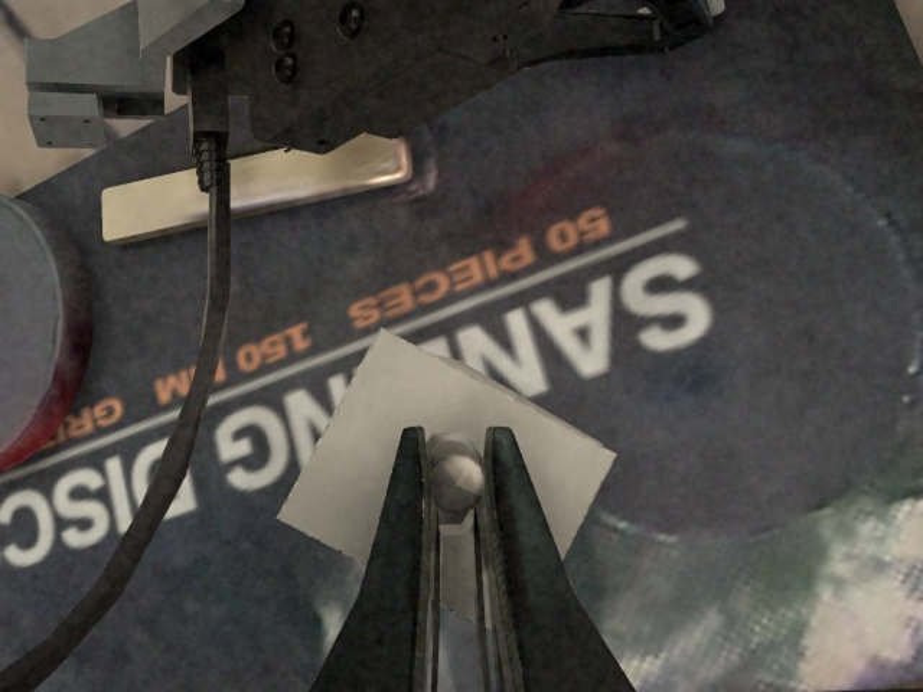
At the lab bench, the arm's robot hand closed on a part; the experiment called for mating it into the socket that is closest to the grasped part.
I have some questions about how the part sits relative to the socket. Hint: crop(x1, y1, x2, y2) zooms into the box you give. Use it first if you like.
crop(330, 350, 580, 600)
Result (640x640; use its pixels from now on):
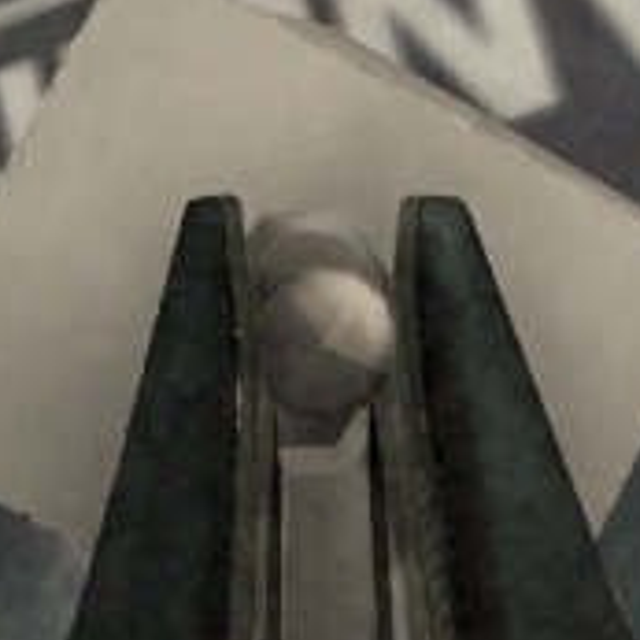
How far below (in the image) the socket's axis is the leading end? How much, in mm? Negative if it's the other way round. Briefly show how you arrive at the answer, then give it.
Leading end at (305, 282), socket at (282, 367)
Gap along the axis ≈ 7.0 mm
Pushed straight in, it lands at (300, 276)
Its miss has a component of 91.4 px up in the image
Scale that way ≈ 14.19 px/mm
Offset = 91.4 / 14.19 = 6.4 mm
=> -6.4
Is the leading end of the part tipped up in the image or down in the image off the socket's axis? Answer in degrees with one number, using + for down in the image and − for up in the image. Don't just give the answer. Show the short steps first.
Leading end at (305, 282)
20 mm back along its center line: (322, 336)
If it were straight, that would be at (322, 304)
The difference has a component of 32.3 px down in the image
At about 16.94 px/mm, that's 32.3 / 16.94 = 1.9 mm
Its back end leans asin(1.9 / 20) = 5° that way, so its leading end points up in the image
=> -5
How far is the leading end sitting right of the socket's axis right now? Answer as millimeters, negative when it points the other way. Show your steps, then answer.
Leading end at (305, 282), socket at (282, 367)
Gap along the axis ≈ 7.0 mm
Pushed straight in, it lands at (300, 276)
Its miss has a component of 17.4 px right
Scale that way ≈ 14.08 px/mm
Offset = 17.4 / 14.08 = 1.2 mm
=> 1.2
